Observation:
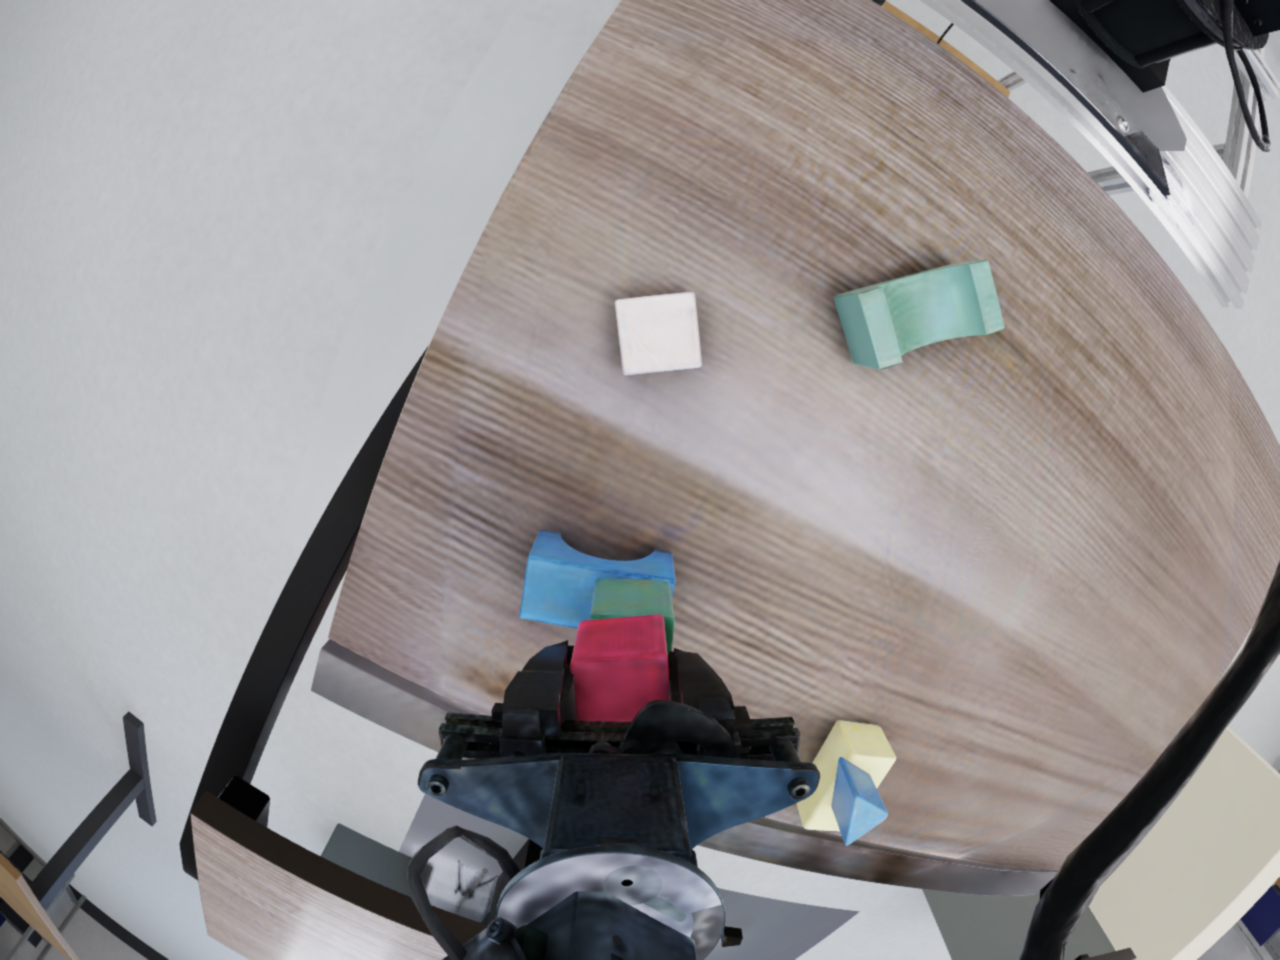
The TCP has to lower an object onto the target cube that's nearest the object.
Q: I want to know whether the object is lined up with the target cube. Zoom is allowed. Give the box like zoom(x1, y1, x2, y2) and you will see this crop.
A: zoom(550, 570, 720, 740)
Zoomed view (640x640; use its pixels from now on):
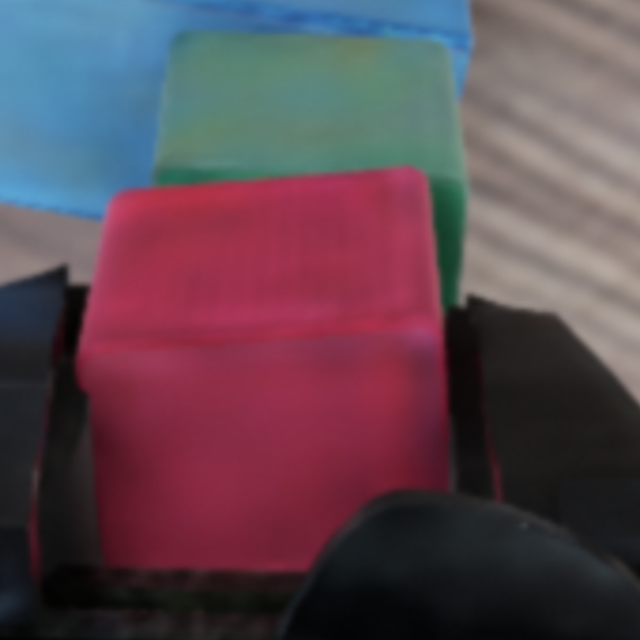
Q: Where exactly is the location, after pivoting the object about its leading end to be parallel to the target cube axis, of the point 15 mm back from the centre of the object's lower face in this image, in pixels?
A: [274, 407]
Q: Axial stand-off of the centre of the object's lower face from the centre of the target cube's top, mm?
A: 2 mm
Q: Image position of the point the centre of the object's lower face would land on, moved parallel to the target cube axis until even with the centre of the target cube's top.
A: [278, 306]
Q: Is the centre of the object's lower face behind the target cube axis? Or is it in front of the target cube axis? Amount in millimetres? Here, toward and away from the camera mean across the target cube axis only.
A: 0 mm
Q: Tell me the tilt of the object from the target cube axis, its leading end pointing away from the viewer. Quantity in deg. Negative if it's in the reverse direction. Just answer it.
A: +4
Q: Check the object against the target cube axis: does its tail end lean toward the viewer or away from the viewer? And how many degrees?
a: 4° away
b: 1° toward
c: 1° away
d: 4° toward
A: d
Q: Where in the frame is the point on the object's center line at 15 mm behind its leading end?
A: [276, 398]
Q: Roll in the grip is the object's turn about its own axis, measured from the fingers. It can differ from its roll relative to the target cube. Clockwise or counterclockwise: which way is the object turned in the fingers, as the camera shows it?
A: counterclockwise
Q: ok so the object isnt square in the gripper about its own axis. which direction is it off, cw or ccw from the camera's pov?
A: ccw
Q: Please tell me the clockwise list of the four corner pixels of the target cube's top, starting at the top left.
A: [148, 163], [472, 175], [451, 434], [147, 423]
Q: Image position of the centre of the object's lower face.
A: [278, 315]
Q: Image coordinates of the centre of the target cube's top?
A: [304, 305]
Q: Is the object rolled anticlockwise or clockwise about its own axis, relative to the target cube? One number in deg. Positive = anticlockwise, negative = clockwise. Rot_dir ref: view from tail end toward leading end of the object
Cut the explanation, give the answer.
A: +6
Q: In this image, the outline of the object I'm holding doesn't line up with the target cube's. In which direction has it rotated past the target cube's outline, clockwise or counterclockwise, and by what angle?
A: Counterclockwise, 6°.
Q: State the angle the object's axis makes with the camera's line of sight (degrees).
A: 30°
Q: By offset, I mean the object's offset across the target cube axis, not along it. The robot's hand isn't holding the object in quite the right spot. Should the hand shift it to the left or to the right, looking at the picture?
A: It should shift it to the right.
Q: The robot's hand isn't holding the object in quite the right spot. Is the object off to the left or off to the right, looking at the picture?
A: It's off to the left.
